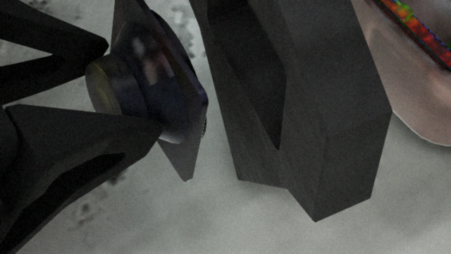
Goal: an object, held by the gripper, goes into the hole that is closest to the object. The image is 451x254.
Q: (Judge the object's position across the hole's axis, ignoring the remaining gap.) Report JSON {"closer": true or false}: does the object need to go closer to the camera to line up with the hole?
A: {"closer": true}
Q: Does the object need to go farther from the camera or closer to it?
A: Closer to the camera, by 27 mm.
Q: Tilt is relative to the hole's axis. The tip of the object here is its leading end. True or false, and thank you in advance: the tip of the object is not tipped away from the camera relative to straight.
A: False
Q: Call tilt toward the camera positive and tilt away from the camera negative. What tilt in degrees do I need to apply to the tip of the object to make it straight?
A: +9.5°
